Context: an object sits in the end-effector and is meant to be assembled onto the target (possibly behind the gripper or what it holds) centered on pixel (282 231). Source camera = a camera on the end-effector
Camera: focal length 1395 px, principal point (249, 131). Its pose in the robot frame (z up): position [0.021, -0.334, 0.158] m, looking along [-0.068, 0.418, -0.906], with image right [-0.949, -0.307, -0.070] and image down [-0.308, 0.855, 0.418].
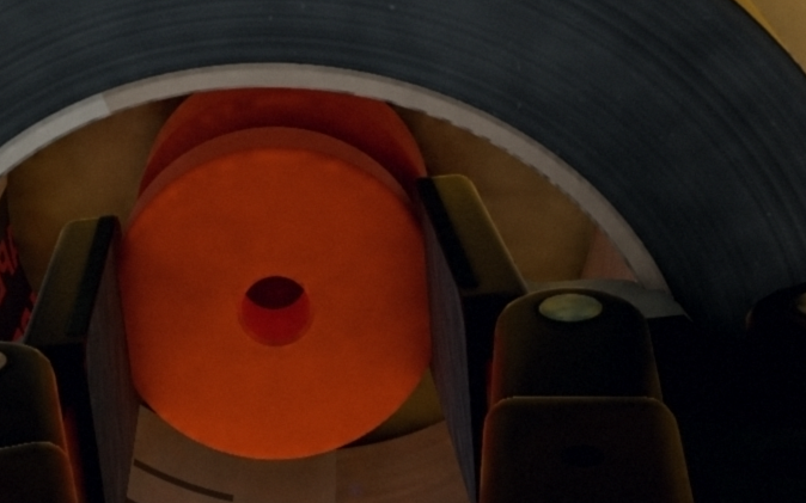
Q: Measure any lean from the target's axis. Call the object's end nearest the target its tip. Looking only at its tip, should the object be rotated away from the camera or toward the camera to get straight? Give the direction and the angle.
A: Toward the camera, 10.6°
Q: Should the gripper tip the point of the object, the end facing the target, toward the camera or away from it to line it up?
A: Toward the camera
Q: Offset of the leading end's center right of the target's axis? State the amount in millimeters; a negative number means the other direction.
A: -0.4
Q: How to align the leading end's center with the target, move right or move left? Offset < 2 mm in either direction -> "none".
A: none
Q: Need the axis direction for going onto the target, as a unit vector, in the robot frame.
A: [0.00, 0.00, -1.00]
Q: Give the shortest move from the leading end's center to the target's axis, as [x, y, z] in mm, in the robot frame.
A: [-0.3, -0.4, 0.0]
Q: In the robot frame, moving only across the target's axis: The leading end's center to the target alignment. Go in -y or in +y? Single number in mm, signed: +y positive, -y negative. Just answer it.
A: -0.4
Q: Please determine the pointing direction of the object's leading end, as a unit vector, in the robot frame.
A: [0.02, 0.19, -0.98]
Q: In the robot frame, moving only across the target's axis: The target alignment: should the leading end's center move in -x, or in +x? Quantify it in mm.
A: -x, 0.3 mm
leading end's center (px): (273, 277)
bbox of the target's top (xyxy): [135, 93, 432, 355]
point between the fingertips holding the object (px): (274, 281)
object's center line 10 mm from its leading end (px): (276, 310)
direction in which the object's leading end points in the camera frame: [-0.01, -0.25, 0.97]
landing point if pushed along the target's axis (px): (278, 233)
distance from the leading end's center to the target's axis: 0.5 mm
